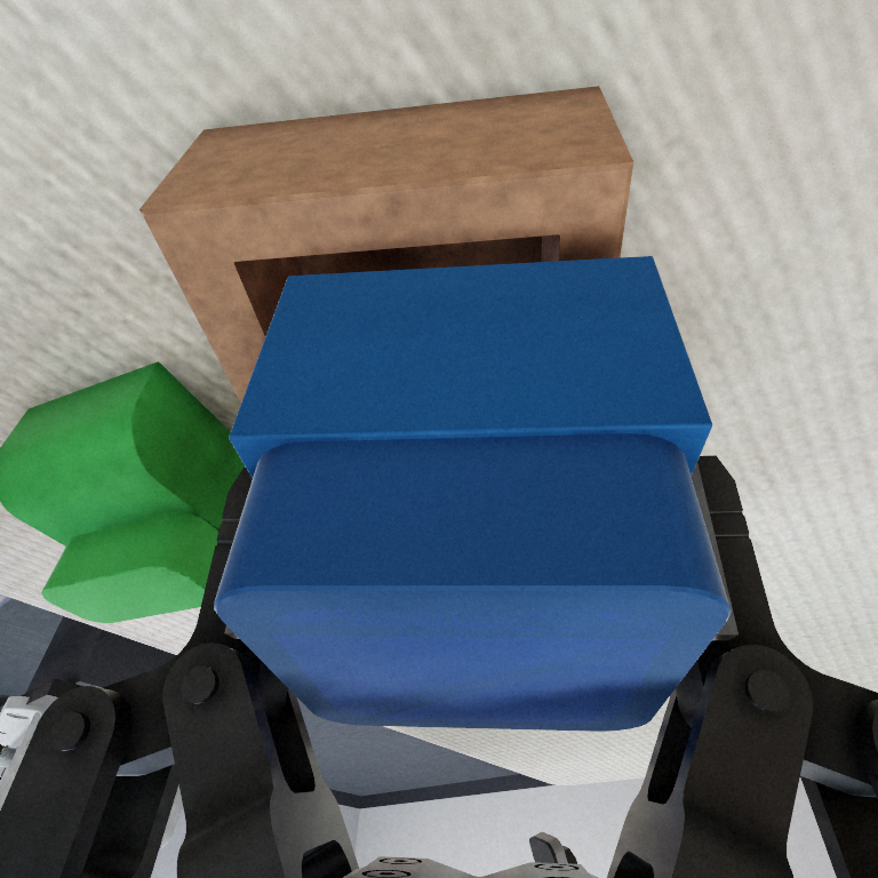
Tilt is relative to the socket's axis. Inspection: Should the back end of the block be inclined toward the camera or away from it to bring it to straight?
The back end should be inclined 2° toward the camera.
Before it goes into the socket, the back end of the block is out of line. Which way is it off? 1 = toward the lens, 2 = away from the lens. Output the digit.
2
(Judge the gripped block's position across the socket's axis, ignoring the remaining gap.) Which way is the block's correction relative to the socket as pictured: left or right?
Left
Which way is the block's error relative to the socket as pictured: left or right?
Right
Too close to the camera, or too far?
Too close.
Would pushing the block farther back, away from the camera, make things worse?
No
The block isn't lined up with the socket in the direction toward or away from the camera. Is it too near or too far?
Too near
